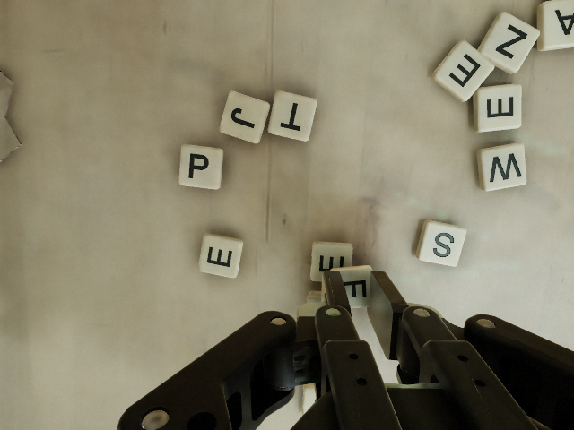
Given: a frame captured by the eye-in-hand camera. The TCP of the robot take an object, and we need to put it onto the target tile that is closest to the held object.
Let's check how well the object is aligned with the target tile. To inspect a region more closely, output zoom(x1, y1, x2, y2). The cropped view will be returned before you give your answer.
zoom(280, 250, 400, 370)
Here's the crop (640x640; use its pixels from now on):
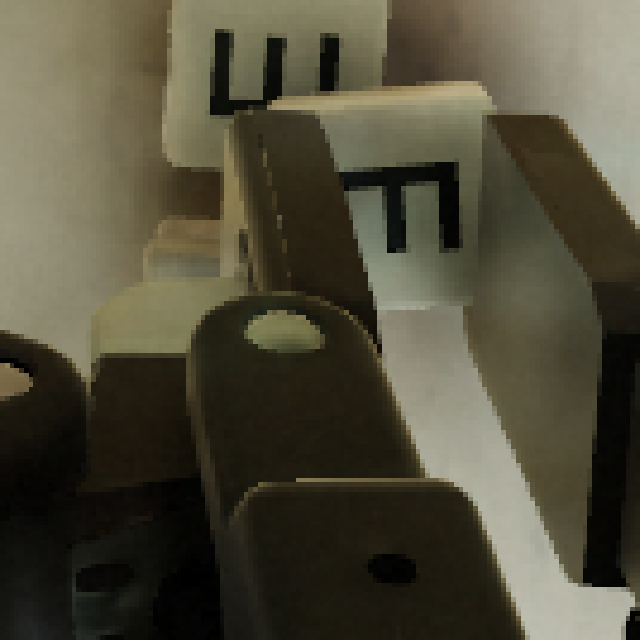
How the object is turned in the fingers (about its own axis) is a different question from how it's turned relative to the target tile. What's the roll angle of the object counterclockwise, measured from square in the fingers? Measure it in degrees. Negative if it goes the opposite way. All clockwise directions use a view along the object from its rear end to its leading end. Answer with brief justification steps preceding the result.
Across its leading end, its midline runs from [271, 201] to [489, 181]
Square in the fingers, that would run from [271, 189] to [489, 193]
So it's rolled about 7° counterclockwise
=> 7
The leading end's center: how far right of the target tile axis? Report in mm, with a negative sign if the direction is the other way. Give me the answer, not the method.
5.4
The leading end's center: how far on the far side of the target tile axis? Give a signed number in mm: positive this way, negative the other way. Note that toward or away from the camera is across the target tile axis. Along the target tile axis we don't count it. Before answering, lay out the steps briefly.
Leading end at [380, 191], target tile at [276, 73]
Gap along the axis ≈ 4.7 mm
Pushed straight on, it lands at [373, 172]
Its miss has a component of 123.0 px away from the camera
Scale that way ≈ 10.82 px/mm
Offset = 123.0 / 10.82 = 11.4 mm
=> 11.4
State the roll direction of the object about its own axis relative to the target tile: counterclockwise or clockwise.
Counterclockwise
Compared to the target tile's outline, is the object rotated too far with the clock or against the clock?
against
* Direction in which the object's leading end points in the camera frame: [0.00, -0.19, 0.98]
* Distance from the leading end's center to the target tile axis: 12.6 mm
